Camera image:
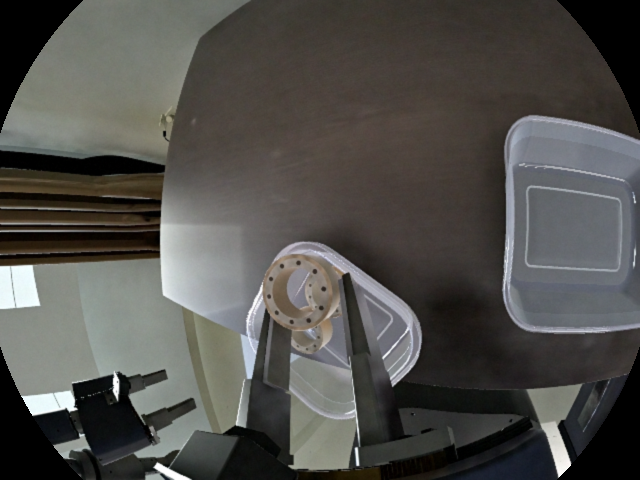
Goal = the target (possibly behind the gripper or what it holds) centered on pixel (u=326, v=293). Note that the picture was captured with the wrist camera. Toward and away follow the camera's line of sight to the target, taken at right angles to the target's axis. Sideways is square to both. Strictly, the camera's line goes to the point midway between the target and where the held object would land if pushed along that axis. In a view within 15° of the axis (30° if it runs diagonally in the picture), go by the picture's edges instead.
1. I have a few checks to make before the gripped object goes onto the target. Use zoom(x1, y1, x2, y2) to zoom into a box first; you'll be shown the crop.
zoom(250, 170, 420, 340)
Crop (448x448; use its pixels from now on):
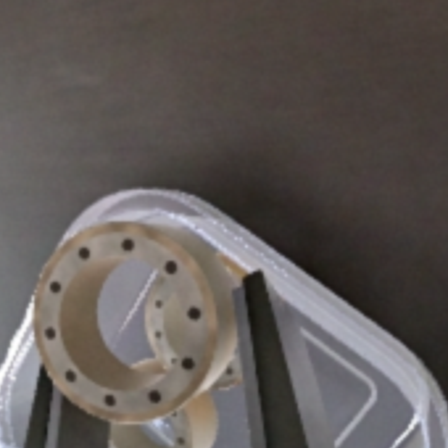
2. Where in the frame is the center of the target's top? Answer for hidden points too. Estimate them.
(202, 325)
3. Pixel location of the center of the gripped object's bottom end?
(151, 314)
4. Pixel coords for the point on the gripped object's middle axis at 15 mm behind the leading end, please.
(124, 322)
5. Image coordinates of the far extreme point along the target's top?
(149, 346)
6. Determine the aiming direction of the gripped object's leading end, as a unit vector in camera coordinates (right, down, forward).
[0.32, 0.09, 0.94]
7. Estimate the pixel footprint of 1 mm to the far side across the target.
2.9
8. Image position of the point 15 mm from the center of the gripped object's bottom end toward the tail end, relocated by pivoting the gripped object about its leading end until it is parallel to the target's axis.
(112, 328)
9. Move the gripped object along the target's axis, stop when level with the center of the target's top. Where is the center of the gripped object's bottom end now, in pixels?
(234, 284)
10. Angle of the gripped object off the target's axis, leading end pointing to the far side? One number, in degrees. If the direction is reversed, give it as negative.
12
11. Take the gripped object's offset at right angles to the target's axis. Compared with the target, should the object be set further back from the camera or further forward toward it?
Further back
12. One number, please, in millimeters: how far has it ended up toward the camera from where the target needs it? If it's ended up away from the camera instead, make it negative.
+15 mm
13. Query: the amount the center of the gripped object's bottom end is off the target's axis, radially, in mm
17 mm
